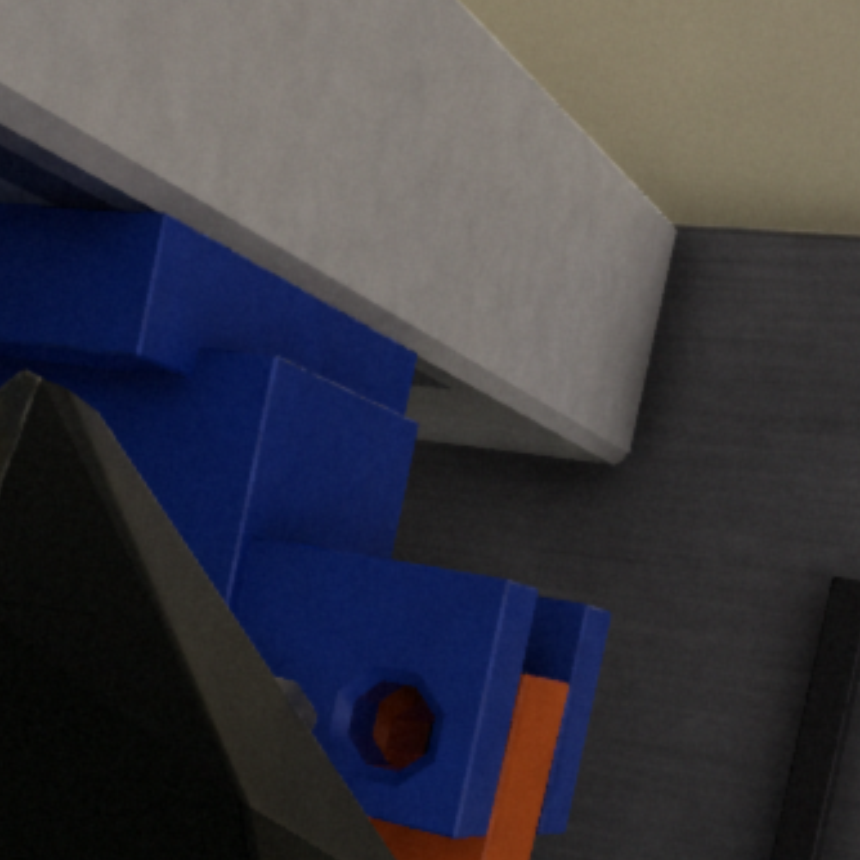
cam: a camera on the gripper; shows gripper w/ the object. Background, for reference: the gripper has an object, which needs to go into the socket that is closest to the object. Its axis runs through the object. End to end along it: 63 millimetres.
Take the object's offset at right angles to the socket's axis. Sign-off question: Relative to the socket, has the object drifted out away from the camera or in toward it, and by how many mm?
Out away from the camera, 4.3 mm

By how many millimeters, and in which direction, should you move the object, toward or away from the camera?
4.3 mm toward the camera
